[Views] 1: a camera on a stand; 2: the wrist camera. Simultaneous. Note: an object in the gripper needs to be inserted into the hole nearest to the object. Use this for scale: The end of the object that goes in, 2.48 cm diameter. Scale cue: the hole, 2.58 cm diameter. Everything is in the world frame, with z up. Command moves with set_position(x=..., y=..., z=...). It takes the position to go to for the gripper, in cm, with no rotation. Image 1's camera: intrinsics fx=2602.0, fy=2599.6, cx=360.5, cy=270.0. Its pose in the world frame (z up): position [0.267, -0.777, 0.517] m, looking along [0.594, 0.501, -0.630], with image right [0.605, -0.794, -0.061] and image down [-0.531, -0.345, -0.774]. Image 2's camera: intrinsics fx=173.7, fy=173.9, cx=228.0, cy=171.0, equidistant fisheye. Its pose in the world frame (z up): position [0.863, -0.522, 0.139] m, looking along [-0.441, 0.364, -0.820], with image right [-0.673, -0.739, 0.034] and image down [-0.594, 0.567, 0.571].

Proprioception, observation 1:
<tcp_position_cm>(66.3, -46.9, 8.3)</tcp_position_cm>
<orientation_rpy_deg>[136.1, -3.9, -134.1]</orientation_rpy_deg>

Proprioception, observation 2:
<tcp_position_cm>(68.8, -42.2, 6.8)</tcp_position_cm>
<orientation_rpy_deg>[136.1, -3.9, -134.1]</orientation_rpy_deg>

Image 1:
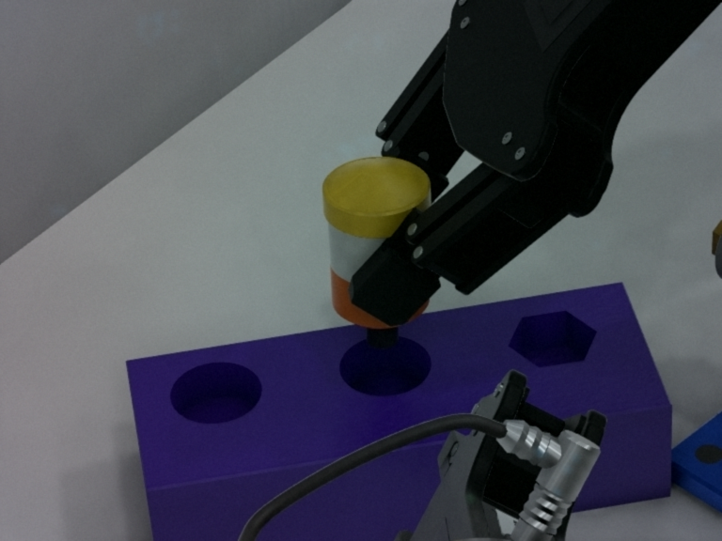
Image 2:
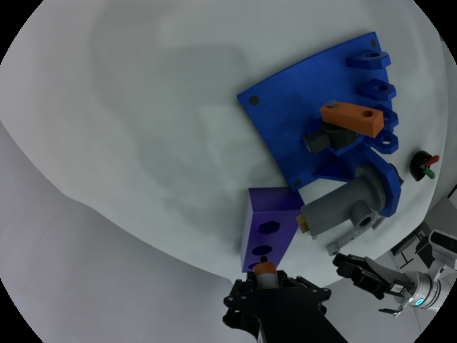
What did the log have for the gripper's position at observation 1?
(66.3, -46.9, 8.3)
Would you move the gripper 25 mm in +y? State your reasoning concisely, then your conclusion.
Now at (68.8, -42.2, 6.8)
Move by (0.0, 2.5, 0.0)
x: 68.8 + 0.0 = 68.8
y: -42.2 + 2.5 = -39.7
z: 6.8 + 0.0 = 6.8
So: set_position(x=68.8, y=-39.7, z=6.8)
